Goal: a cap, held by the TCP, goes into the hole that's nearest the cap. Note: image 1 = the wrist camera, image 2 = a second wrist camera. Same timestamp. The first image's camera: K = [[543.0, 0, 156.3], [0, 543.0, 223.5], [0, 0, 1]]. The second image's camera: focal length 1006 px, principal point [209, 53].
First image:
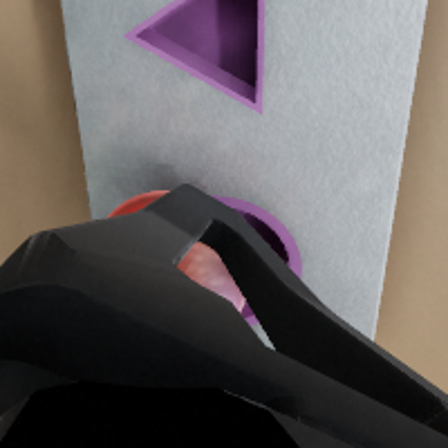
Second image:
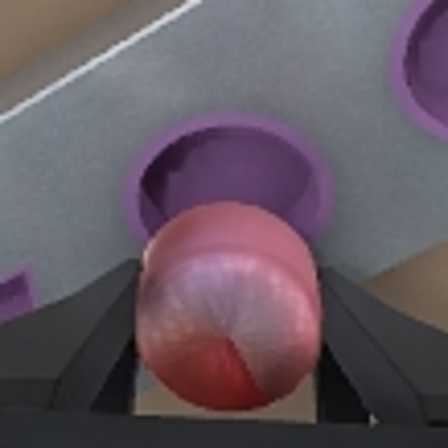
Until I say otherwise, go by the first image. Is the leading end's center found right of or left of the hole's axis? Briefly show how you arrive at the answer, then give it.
Leading end at [167, 250], hole at [219, 266]
Gap along the axis ≈ 6.9 mm
Pushed straight in, it lands at [173, 236]
Its miss has a component of 53.1 px left
Scale that way ≈ 4.15 px/mm
Offset = 53.1 / 4.15 = 12.8 mm
=> Left
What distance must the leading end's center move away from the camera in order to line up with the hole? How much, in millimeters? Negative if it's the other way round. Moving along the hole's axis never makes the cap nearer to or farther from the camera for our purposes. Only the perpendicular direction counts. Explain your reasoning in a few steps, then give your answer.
The first image: leading end at [167, 250], hole at [219, 266]
The second image: leading end at [228, 283], hole at [229, 201]
Let g be the gap along the axis, d the offset away from the first image's camera, and s the offset to the right in the first image
s ≈ -12.8 mm
In the first image it looks -0.4 mm out along the axis: 0.56 g + 0.83 d + 0.07 s = -0.4
In the second image it looks 14.7 mm out along the axis: 0.63 g - 0.15 d - 0.76 s = 14.7
Solving: g = 6.9 mm, d = -4.1 mm
=> 4.1
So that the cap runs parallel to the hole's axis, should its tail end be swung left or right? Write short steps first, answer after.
Leading end at [167, 250]
10 mm back along its center line: [167, 277]
If it were straight, that would be at [156, 275]
The difference has a component of 11.0 px right
At about 4.66 px/mm, that's 11.0 / 4.66 = 2.4 mm
Its tail end leans asin(2.4 / 10) = 14° that way, so its leading end points left
=> Left
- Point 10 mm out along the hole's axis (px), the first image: [213, 290]
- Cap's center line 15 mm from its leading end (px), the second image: [227, 330]
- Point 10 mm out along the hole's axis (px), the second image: [232, 238]
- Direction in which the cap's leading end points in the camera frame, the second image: [0.03, -0.30, 0.95]
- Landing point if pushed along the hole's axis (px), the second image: [226, 257]
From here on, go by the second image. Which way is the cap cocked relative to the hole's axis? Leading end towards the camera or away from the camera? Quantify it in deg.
Away, 13°
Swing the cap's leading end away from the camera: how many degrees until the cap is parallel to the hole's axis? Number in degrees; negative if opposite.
-13
